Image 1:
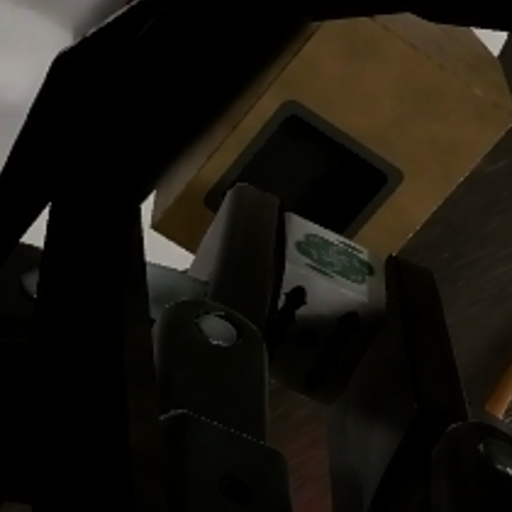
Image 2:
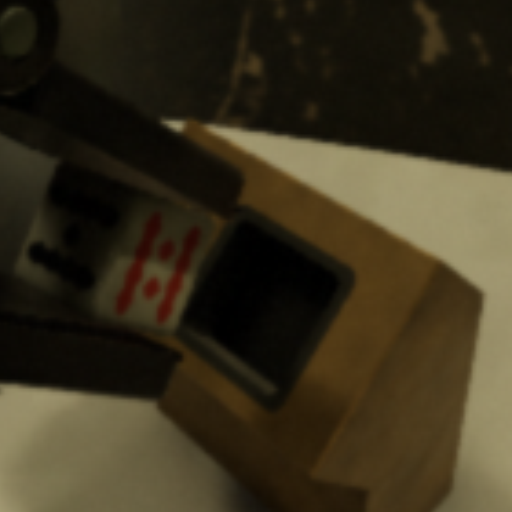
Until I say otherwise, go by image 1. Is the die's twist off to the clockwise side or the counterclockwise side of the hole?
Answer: counterclockwise
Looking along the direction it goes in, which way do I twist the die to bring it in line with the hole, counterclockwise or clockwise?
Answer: Twist it 9° clockwise.
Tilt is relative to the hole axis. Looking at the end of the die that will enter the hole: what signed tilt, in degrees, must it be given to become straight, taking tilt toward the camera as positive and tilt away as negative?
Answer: 7°
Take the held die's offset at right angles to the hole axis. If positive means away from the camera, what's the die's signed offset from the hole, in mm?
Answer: -1.6 mm
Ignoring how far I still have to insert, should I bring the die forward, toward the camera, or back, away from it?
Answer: I should bring it back.
